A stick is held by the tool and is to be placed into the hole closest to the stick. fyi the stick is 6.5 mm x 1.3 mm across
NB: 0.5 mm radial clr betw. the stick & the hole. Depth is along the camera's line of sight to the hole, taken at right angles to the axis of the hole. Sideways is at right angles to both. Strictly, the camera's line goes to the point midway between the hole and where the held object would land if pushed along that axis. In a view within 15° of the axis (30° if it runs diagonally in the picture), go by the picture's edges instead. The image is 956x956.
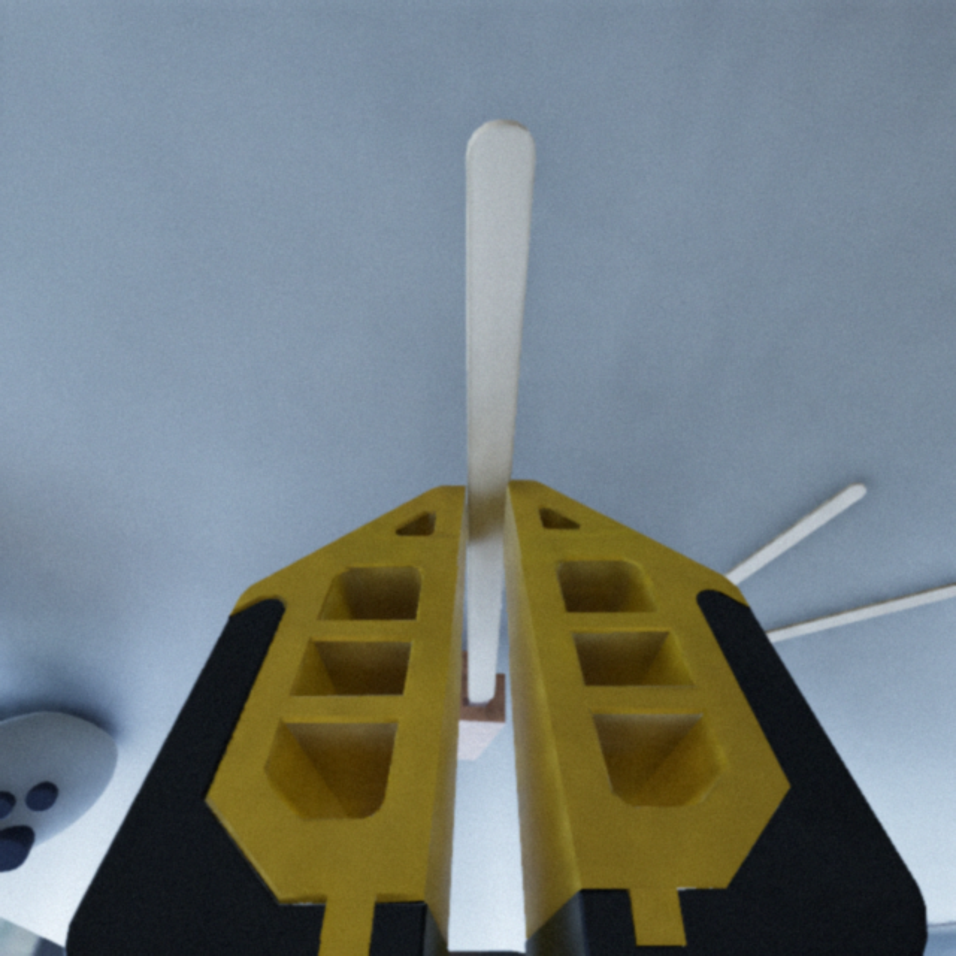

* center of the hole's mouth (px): (477, 702)
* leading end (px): (481, 699)
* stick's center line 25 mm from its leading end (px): (482, 658)
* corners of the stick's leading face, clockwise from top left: (469, 698), (491, 695), (492, 700), (470, 703)
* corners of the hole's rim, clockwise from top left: (463, 697), (491, 698), (491, 707), (463, 706)
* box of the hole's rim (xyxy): [463, 697, 491, 707]
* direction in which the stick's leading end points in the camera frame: [-0.01, 0.63, 0.78]
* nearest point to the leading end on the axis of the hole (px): (480, 698)
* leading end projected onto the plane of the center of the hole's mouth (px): (478, 703)
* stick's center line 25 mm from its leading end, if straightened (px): (498, 671)

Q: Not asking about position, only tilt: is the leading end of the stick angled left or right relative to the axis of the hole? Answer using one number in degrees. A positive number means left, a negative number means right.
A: -10

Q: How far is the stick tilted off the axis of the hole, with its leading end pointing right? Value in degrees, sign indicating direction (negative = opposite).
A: 10

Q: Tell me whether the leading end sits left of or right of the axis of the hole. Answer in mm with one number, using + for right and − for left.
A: 0

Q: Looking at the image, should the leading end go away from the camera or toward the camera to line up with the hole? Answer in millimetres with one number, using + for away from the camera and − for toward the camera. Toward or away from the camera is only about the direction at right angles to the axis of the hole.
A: 0

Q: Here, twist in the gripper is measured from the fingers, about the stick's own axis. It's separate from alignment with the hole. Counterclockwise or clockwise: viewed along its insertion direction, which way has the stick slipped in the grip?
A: It has slipped counterclockwise in the grip.

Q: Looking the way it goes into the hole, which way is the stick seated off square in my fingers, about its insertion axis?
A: Counterclockwise

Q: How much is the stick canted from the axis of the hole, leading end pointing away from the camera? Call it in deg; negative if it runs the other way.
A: -1
